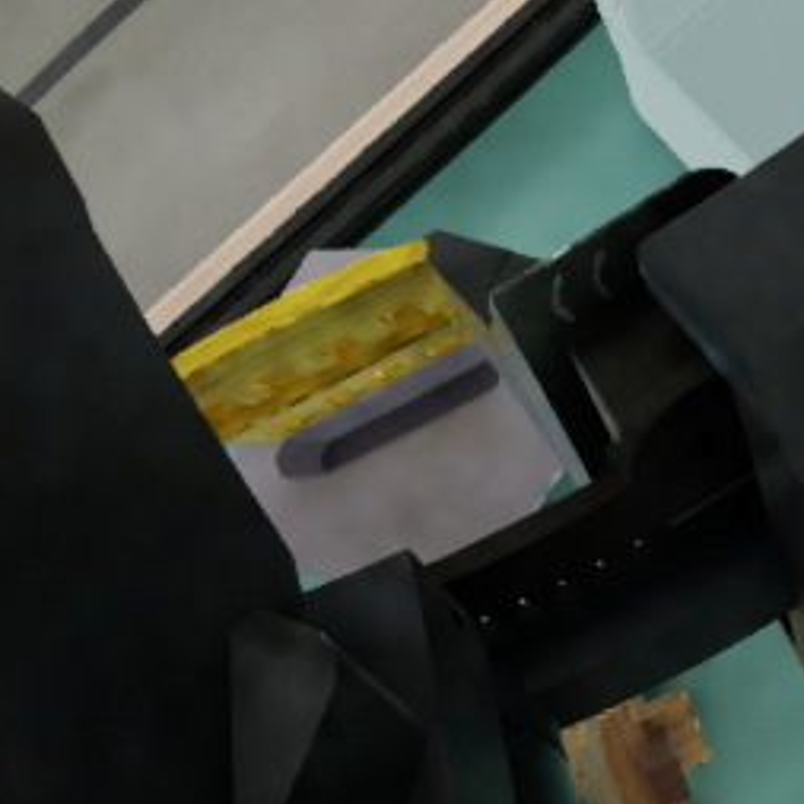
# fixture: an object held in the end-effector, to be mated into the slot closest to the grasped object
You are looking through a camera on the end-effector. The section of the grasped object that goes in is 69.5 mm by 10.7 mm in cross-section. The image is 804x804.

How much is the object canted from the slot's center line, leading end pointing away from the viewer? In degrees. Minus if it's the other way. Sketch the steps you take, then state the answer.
Leading end at x=378, y=383
50 mm back along its center line: x=320, y=362
If it were straight, that would be at x=315, y=362
The difference has a component of 5.1 px toward the viewer
At about 4.14 px/mm, that's 5.1 / 4.14 = 1.2 mm
Its rear end leans asin(1.2 / 50) = 1° that way, so its leading end points away from the viewer
Answer: 1
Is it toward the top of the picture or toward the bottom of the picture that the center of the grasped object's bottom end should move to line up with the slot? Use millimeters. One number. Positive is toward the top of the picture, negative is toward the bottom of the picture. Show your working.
Leading end at x=378, y=383, slot at x=386, y=415
Gap along the axis ≈ 3.7 mm
Pushed straight in, it lands at x=381, y=384
Its miss has a component of 28.8 px toward the top of the picture
Scale that way ≈ 3.46 px/mm
Offset = 28.8 / 3.46 = 8.3 mm
Answer: -8.3
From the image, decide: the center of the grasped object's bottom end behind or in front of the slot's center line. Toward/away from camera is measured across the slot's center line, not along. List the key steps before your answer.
Leading end at x=378, y=383, slot at x=386, y=415
Gap along the axis ≈ 3.7 mm
Pushed straight in, it lands at x=381, y=384
Its miss has a component of 13.0 px away from the viewer
Scale that way ≈ 3.32 px/mm
Offset = 13.0 / 3.32 = 3.9 mm
Answer: behind
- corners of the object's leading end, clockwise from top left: x=273, y=427, x=479, y=318, x=488, y=333, x=279, y=442
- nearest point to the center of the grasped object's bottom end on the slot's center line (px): x=383, y=414
